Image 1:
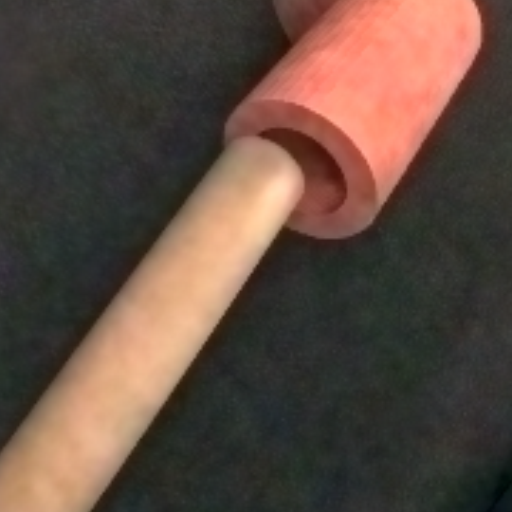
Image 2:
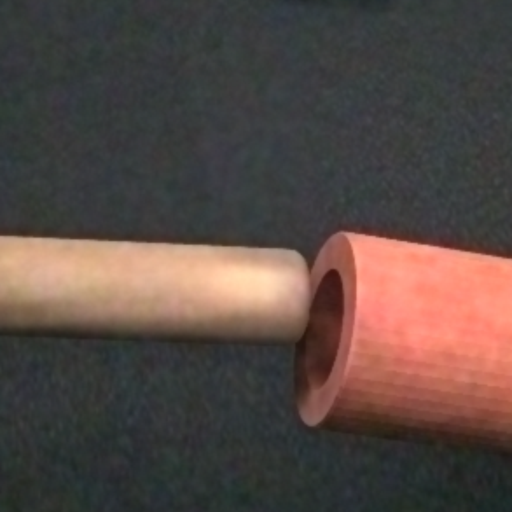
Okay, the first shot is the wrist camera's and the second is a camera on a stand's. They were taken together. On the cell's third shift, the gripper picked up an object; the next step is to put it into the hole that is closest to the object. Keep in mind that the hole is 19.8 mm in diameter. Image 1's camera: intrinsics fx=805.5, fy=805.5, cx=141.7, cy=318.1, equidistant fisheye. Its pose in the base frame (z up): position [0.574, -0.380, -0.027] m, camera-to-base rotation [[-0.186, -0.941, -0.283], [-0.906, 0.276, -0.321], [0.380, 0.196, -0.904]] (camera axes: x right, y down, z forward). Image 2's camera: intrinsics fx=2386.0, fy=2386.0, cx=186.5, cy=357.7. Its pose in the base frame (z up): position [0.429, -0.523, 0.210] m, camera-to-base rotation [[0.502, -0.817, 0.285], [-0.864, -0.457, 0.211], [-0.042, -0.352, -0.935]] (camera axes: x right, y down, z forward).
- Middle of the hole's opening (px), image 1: (297, 172)
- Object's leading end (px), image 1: (269, 162)
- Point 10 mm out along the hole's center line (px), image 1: (271, 207)
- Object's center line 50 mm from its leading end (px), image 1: (113, 392)
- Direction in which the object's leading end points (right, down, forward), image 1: [0.54, -0.77, 0.34]
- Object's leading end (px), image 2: (302, 298)
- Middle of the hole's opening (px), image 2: (324, 329)
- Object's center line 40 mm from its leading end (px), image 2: (58, 291)
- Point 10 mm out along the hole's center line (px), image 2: (264, 320)
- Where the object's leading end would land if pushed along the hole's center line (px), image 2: (323, 301)
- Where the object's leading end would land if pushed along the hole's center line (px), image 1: (279, 150)

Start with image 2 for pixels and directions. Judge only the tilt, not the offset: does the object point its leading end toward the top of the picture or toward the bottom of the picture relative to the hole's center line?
Up

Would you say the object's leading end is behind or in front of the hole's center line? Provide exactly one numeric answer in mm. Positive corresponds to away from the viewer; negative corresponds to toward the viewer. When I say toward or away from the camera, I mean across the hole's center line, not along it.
2.8

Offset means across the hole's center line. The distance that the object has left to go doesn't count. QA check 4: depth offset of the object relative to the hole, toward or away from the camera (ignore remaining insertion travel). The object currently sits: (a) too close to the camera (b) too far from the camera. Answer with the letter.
b

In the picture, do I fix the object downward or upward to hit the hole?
Fix it downward in the picture.
